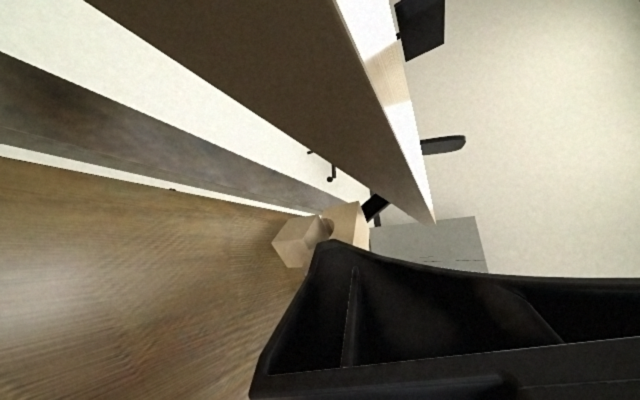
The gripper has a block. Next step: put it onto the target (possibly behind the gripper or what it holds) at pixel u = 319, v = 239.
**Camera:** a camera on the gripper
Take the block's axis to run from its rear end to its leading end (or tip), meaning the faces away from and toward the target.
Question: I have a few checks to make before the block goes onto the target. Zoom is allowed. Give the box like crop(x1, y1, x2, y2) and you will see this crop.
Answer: crop(270, 210, 420, 360)
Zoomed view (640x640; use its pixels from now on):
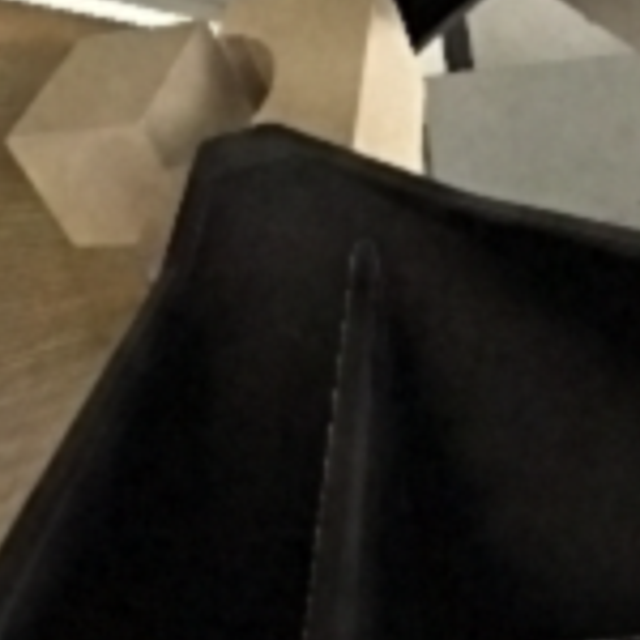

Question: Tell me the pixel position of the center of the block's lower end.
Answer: (225, 163)

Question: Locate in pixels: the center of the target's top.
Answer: (209, 127)

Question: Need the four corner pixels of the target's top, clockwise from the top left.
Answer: (206, 11), (264, 127), (212, 254), (138, 128)

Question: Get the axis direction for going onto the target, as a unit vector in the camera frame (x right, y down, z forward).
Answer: [-0.86, 0.18, 0.49]

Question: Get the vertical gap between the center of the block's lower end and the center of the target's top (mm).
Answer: 4.5 mm

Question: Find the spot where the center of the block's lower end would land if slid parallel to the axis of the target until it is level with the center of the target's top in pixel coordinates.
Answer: (202, 165)

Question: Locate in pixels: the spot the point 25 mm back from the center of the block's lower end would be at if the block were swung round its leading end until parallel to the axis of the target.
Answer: (365, 154)

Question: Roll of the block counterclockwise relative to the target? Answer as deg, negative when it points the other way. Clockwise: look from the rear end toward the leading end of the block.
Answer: 1

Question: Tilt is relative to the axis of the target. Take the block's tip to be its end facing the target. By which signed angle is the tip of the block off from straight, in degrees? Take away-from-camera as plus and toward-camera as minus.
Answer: -5°

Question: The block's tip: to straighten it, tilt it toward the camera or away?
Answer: Away, by 5°.

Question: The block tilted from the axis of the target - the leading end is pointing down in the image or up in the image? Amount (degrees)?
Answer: down, 3 degrees

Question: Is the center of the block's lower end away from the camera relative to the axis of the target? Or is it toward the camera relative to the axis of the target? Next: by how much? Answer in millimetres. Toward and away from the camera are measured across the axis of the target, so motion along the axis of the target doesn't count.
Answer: toward, 3.1 mm

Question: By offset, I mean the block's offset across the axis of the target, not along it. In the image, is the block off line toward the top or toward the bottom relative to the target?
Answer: Toward the bottom

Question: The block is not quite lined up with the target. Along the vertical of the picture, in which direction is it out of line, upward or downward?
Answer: Downward
